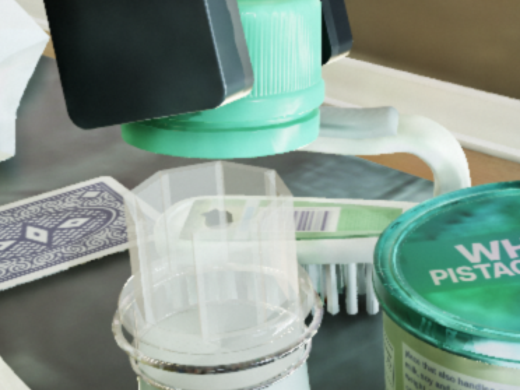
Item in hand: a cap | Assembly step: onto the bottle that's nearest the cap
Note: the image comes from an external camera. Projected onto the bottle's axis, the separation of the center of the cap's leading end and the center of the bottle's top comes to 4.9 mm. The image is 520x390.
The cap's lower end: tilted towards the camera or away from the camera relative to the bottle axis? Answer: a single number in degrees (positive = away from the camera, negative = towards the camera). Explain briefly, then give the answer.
Lower end at [220, 134]
10 mm back along its center line: [219, 56]
If it were straight, that would be at [214, 60]
The difference has a component of 4.2 px away from the camera
At about 2.71 px/mm, that's 4.2 / 2.71 = 1.5 mm
Its upper end leans asin(1.5 / 10) = 9° that way, so its lower end points towards the camera
So: -9
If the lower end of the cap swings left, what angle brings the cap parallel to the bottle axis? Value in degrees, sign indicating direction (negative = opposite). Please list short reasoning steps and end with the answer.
Lower end at [220, 134]
10 mm back along its center line: [219, 56]
If it were straight, that would be at [214, 60]
The difference has a component of 6.1 px right
At about 8.04 px/mm, that's 6.1 / 8.04 = 0.8 mm
Its upper end leans asin(0.8 / 10) = 5° that way, so its lower end points left
So: -5
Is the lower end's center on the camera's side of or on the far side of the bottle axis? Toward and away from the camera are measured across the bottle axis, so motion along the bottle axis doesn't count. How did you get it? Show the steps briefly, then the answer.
Lower end at [220, 134], bottle at [207, 195]
Gap along the axis ≈ 4.9 mm
Pushed straight on, it lands at [223, 169]
Its miss has a component of 24.3 px away from the camera
Scale that way ≈ 3.32 px/mm
Offset = 24.3 / 3.32 = 7.3 mm
So: far side
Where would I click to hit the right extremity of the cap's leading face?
[318, 133]
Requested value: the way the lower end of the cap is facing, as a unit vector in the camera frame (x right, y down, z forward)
[0.00, 0.97, 0.23]
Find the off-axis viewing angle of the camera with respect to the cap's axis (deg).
76
